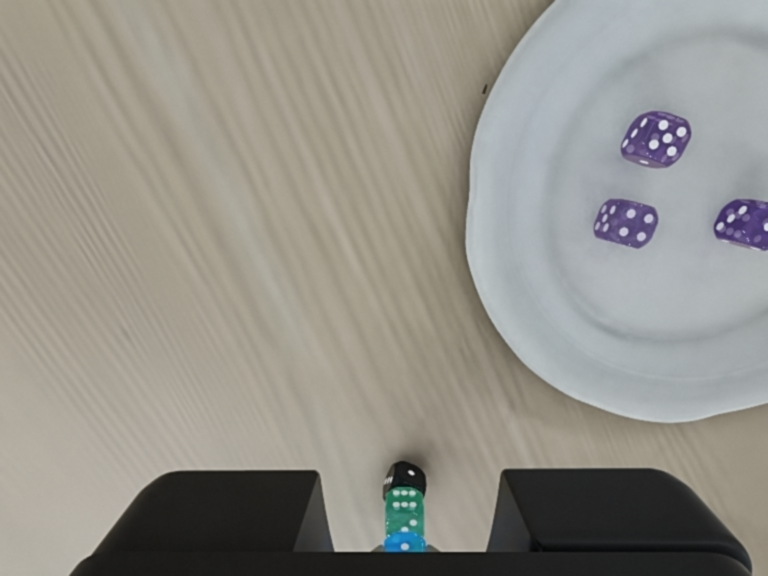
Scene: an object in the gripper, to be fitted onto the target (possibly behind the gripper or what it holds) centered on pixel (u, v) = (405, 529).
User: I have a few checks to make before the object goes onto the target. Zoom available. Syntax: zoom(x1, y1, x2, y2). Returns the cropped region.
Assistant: zoom(370, 476, 470, 576)
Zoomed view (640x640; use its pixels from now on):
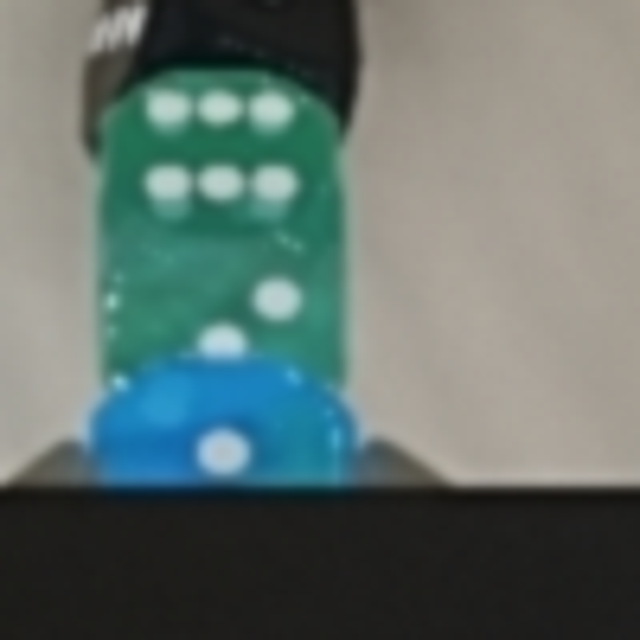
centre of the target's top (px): [224, 344]
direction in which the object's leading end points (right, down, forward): [0.03, -0.22, 0.97]
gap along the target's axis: 5 mm
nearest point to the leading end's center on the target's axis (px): [226, 425]
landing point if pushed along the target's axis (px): [220, 371]
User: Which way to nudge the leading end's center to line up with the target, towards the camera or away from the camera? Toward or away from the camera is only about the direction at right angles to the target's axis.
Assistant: towards
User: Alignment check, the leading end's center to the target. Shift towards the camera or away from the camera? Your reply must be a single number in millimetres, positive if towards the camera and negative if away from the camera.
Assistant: 2
